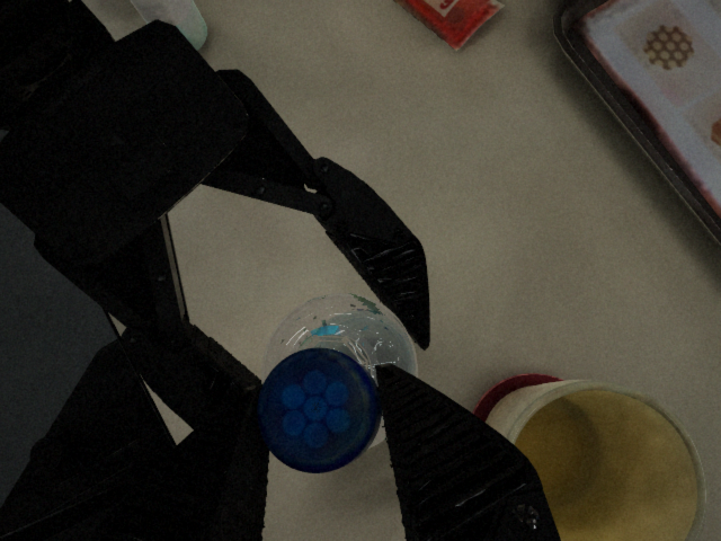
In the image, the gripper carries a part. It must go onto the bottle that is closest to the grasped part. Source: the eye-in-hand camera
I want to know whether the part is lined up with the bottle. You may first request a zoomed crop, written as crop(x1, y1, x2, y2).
crop(240, 260, 480, 500)
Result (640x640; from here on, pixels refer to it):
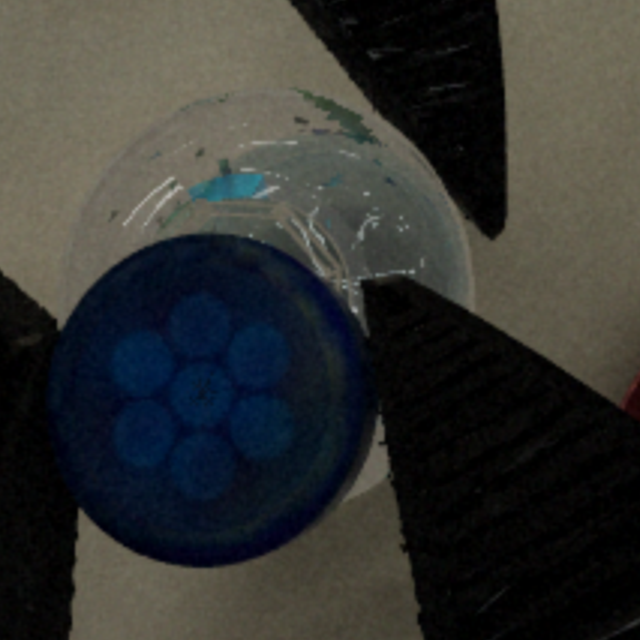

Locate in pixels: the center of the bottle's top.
(229, 305)

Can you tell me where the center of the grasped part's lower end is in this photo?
(228, 396)

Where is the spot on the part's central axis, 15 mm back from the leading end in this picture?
(204, 394)

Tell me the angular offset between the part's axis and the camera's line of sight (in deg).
9°

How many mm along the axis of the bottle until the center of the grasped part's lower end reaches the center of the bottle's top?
Hard to tell from nearly end-on: about 3 to 20 mm. A look from the side would help.

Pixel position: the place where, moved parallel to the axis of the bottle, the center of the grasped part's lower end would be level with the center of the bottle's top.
(245, 384)

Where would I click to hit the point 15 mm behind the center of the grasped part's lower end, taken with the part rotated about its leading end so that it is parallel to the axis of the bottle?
(206, 411)

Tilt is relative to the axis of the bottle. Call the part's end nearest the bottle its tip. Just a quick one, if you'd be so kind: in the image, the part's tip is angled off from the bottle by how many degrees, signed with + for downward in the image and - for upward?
+6°

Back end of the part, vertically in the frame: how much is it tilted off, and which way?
6°, up

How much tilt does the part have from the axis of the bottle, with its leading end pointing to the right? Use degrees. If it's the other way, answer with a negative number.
1

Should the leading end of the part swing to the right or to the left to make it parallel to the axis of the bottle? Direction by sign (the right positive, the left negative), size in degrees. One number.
-1

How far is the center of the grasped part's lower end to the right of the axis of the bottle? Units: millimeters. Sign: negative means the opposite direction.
1.9

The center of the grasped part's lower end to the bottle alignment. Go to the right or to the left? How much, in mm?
Left, 1.9 mm

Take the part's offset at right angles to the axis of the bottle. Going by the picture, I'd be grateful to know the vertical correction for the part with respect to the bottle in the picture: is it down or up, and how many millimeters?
Up, 8.9 mm

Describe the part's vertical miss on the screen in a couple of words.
Too far down

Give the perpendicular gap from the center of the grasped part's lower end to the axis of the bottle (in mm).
9.1 mm
